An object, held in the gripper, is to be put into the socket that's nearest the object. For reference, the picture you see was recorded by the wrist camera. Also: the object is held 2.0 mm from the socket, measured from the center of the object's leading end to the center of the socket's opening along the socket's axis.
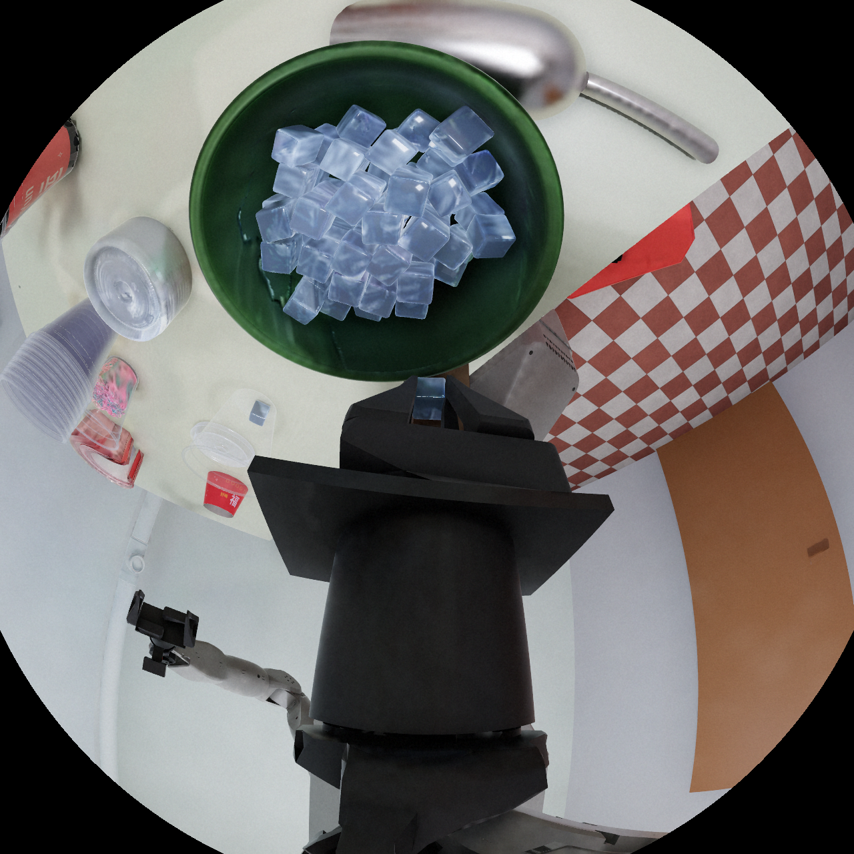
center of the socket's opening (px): (429, 411)
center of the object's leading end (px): (429, 409)
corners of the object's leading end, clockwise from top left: (414, 398), (445, 399), (445, 421), (412, 420)
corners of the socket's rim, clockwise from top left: (414, 398), (446, 400), (445, 425), (411, 423)
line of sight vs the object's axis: 45 degrees
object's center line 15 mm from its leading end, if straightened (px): (430, 392)
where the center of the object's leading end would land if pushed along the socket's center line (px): (429, 411)
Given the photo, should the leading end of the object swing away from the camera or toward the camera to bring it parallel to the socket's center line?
away
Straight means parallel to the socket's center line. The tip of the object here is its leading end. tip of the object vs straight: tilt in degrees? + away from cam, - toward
-5°
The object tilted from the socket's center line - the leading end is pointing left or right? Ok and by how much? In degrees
right, 2 degrees
